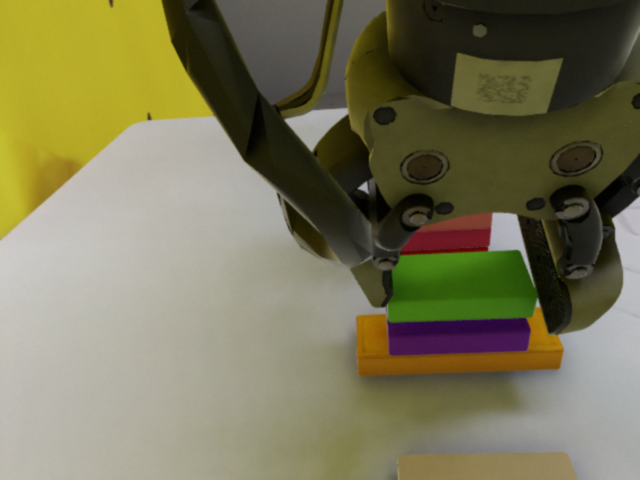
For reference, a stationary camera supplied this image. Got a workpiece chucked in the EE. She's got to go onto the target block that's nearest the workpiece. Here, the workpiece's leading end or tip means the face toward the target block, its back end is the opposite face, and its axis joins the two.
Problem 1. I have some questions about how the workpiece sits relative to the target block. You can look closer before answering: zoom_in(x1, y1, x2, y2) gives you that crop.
zoom_in(330, 160, 620, 450)
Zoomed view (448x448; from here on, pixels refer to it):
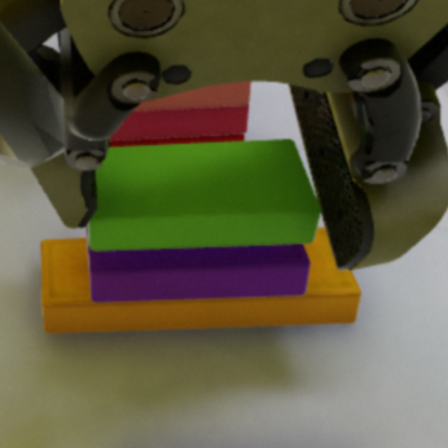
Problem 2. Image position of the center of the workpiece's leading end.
(192, 210)
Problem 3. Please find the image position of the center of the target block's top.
(191, 232)
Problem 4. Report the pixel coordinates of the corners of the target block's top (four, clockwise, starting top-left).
(83, 204), (285, 195), (313, 263), (89, 271)
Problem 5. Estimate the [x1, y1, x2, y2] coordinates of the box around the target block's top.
[83, 195, 313, 271]
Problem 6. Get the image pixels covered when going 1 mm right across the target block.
3.6
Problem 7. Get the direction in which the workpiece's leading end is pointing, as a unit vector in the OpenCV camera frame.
[0.09, 0.77, 0.63]
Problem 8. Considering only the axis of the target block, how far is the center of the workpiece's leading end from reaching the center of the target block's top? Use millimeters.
8.2 mm
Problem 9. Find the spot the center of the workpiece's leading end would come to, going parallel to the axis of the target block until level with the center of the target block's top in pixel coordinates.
(191, 232)
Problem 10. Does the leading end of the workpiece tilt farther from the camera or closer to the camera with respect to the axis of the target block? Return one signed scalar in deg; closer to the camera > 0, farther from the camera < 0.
-7
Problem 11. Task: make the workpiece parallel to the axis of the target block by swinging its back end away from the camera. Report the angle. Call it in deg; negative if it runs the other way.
7
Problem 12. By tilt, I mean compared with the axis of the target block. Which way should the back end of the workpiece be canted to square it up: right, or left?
It should be canted left.
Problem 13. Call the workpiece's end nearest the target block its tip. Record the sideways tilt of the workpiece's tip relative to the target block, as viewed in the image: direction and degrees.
Left, 2°
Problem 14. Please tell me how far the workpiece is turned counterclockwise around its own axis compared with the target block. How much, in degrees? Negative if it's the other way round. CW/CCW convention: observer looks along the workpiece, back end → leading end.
0
